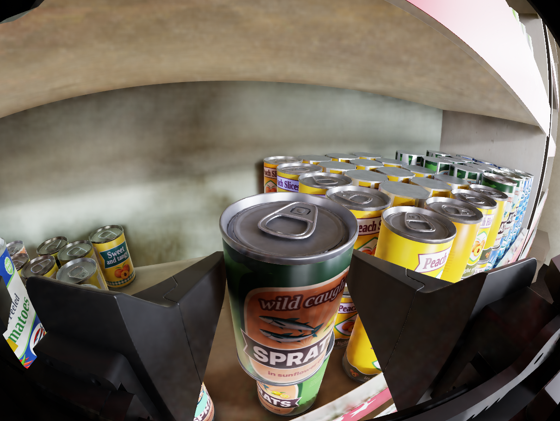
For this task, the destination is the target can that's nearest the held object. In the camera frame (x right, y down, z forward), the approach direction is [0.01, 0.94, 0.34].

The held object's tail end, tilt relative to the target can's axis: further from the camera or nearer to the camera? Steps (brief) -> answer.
If it were straight, the held object would be seen about 35° from end-on
It's seen about 33° from end-on
Its tail end leans 35 - 33 = 2° nearer to the camera, so its lower end points further from the camera
So: nearer

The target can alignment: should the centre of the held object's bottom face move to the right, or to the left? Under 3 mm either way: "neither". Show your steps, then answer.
Lower end at (281, 348), target can at (293, 334)
Gap along the axis ≈ 1.8 mm
Pushed straight on, it lands at (281, 349)
Its miss has a component of 11.0 px to the left
Scale that way ≈ 1.61 px/mm
Offset = 11.0 / 1.61 = 6.8 mm
So: right

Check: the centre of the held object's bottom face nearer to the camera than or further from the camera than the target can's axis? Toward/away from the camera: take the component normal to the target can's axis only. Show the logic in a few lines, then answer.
Lower end at (281, 348), target can at (293, 334)
Gap along the axis ≈ 1.8 mm
Pushed straight on, it lands at (281, 349)
Its miss has a component of 15.7 px nearer to the camera
Scale that way ≈ 1.23 px/mm
Offset = 15.7 / 1.23 = 12.8 mm
So: nearer
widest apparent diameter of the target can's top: 83 px
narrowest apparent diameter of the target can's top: 62 px
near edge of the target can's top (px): (291, 369)
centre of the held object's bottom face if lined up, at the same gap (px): (293, 332)
